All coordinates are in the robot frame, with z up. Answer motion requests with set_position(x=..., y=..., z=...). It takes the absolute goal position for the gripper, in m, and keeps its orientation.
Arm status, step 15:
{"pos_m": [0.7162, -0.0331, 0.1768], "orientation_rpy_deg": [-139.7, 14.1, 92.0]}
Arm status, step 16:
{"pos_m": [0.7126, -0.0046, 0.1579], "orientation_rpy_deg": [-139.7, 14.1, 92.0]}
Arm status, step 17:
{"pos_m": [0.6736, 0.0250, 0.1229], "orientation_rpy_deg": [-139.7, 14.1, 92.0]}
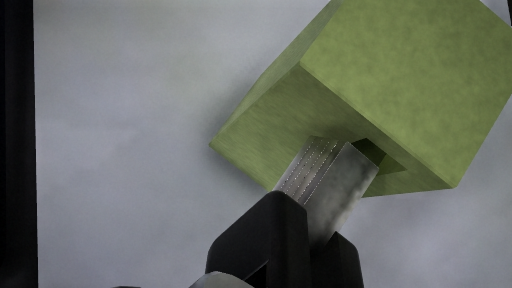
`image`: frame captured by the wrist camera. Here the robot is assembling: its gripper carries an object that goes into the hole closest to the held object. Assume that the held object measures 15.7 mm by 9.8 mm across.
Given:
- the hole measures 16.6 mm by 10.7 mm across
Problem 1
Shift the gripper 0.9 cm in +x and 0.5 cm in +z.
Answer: set_position(x=0.6826, y=0.0250, z=0.1279)
